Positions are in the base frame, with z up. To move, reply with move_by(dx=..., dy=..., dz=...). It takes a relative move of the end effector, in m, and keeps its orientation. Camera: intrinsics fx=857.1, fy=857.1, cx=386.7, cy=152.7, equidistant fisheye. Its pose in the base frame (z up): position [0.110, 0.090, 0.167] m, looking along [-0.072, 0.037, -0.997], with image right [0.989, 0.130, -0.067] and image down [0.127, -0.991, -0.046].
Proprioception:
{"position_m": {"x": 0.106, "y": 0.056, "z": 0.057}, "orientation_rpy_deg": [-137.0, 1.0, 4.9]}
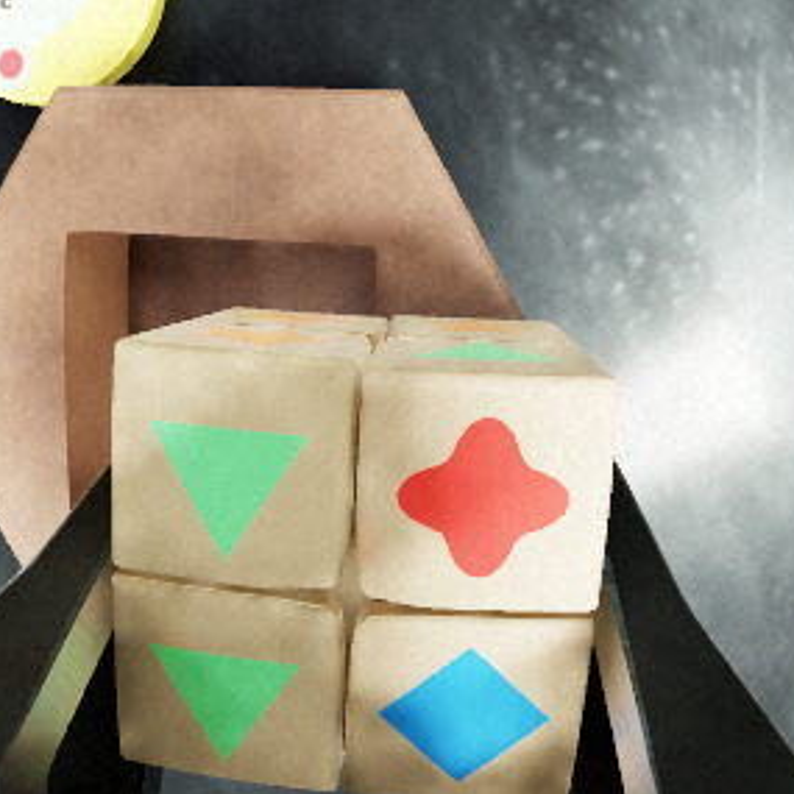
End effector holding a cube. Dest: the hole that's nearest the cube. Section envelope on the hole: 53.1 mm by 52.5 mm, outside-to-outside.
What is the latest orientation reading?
[-137.0, 1.0, 4.9]
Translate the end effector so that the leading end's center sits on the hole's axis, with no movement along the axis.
move_by(dx=-0.029, dy=0.005, dz=0.000)
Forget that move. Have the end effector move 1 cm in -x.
move_by(dx=-0.010, dy=0.000, dz=0.000)
